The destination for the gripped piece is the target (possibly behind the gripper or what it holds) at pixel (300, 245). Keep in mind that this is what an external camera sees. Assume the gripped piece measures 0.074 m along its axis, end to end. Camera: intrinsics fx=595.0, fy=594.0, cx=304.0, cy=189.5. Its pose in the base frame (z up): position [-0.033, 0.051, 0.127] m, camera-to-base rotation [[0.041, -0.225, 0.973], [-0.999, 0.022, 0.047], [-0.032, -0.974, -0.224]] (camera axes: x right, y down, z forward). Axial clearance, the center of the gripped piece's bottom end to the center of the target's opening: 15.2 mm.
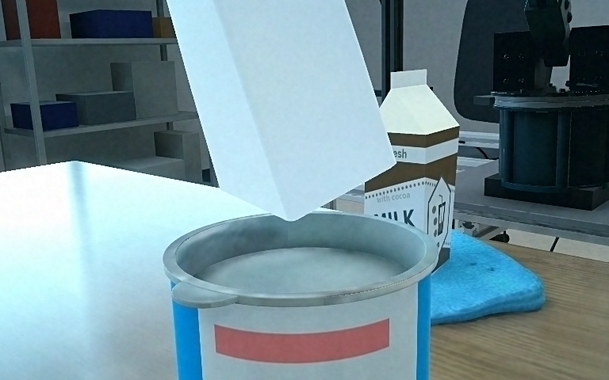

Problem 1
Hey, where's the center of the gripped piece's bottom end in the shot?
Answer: (303, 178)
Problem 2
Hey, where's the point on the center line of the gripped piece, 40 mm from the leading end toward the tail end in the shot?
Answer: (256, 25)
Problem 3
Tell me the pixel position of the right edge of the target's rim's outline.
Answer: (423, 241)
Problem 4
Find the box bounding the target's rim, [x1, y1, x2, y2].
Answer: [175, 213, 425, 293]
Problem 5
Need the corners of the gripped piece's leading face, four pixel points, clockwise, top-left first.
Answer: (218, 190), (313, 140), (399, 164), (291, 228)
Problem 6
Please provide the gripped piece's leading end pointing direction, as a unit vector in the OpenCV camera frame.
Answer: [0.27, 0.87, 0.43]
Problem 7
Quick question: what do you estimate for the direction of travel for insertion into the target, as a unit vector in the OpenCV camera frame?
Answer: [0.03, 0.97, 0.22]
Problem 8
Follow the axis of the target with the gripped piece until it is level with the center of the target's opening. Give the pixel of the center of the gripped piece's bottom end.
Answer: (305, 234)
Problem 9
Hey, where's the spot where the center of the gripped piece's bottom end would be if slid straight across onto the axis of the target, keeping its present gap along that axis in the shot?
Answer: (298, 185)
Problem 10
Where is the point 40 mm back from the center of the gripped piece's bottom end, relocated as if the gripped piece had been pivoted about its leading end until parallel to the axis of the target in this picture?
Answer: (298, 16)
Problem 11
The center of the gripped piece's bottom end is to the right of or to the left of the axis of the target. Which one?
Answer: right
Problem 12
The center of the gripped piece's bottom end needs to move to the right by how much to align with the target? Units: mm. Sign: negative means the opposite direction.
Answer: -1.4
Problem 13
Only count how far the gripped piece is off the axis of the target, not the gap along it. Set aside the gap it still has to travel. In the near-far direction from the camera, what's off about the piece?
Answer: It's too far from the camera.
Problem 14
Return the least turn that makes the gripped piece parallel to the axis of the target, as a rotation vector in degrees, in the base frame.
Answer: [13, 13, 0]
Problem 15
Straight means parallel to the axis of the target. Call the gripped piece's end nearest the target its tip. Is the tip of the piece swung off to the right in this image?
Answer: Yes.
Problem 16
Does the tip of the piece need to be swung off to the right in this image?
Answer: No.
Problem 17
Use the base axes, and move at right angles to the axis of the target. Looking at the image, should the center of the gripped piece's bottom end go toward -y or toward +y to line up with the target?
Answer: +y
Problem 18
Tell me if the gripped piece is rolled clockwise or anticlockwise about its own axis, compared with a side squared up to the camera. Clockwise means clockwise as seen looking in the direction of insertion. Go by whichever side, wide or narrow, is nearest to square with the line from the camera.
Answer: anticlockwise
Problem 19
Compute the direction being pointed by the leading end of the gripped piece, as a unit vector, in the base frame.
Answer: [0.23, -0.23, -0.95]
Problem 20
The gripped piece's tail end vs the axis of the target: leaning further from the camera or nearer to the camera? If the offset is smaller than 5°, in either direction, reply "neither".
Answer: nearer
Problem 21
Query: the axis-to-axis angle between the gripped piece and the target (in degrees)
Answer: 19°
